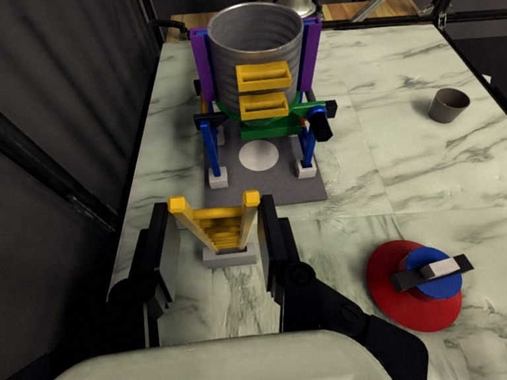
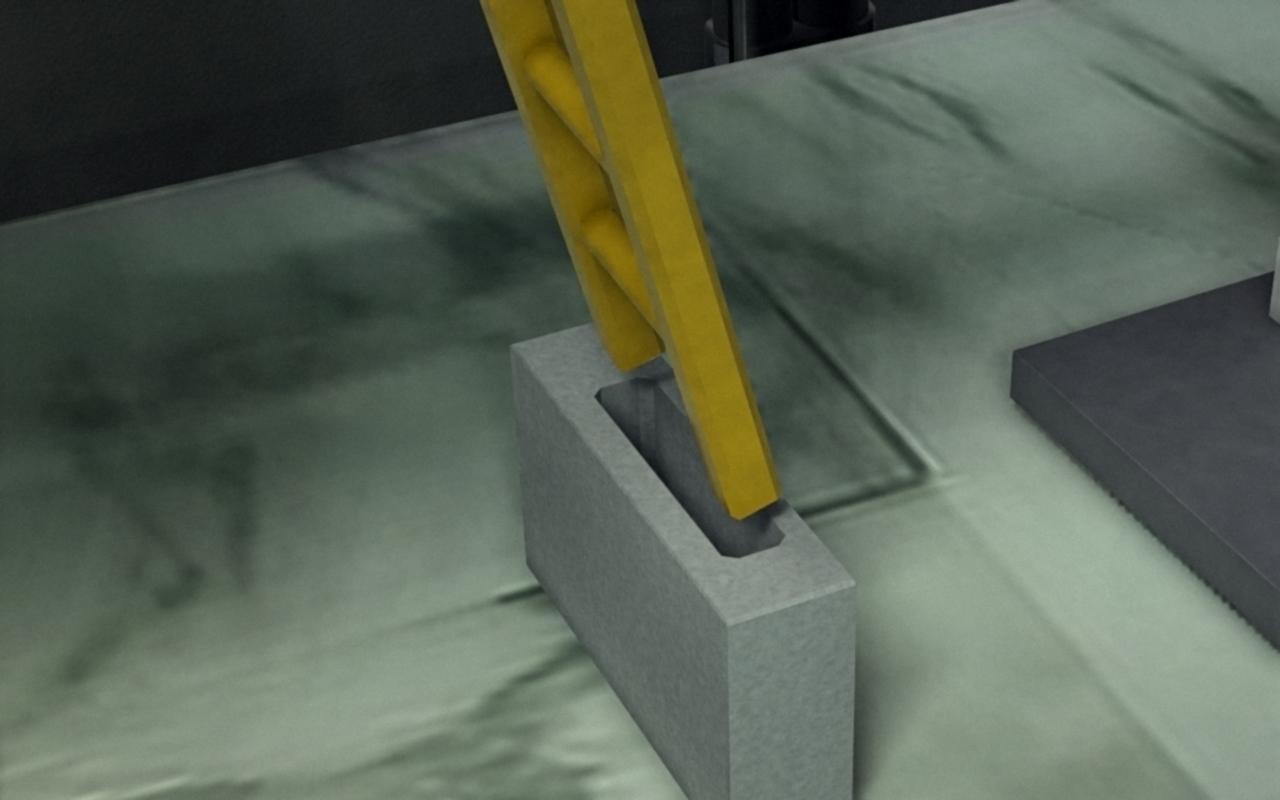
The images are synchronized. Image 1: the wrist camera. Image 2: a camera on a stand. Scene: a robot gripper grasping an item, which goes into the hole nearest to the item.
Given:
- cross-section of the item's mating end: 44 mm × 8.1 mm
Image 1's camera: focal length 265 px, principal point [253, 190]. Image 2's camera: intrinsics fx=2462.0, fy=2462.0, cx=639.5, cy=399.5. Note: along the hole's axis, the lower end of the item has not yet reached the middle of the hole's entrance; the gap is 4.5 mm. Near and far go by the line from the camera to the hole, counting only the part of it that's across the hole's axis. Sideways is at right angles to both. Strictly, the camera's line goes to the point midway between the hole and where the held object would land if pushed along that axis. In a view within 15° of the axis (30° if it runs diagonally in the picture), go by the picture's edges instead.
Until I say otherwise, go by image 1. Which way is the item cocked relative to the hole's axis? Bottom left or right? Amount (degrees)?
0°
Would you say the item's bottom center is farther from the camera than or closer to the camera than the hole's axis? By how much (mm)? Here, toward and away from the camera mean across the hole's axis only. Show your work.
Image 1: bottom at [228, 247], hole at [231, 250]
Image 2: bottom at [691, 423], hole at [685, 463]
Let g be the gap along the axis, d the offset away from image 1's camera, and s the offset to the right in image 1
s ≈ -2.0 mm
In image 1 it looks 4.3 mm out along the axis: 0.35 g + 0.94 d + 0.01 s = 4.3
In image 2 it looks 5.6 mm out along the axis: 0.81 g + 0.37 d - 0.46 s = 5.6
Solving: g = 4.4 mm, d = 2.9 mm
Answer: farther, 2.9 mm
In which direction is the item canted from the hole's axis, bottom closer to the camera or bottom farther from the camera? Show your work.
Bottom at [228, 247]
50 mm back along its center line: [227, 244]
If it were straight, that would be at [223, 234]
The difference has a component of 10.1 px closer to the camera
At about 0.75 px/mm, that's 10.1 / 0.75 = 13.5 mm
Its tail end leans asin(13.5 / 50) = 16° that way, so its bottom points farther from the camera
Answer: farther
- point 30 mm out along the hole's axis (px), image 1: [228, 242]
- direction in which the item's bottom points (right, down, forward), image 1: [-0.06, 0.30, 0.95]
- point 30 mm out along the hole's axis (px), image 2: [680, 283]
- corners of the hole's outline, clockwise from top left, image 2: [589, 391], [649, 374], [790, 541], [726, 562]
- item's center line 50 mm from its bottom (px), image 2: [604, 157]
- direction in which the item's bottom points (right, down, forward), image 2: [0.24, 0.69, 0.69]
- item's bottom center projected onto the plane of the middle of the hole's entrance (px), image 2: [692, 448]
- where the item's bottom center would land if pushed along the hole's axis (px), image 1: [229, 249]
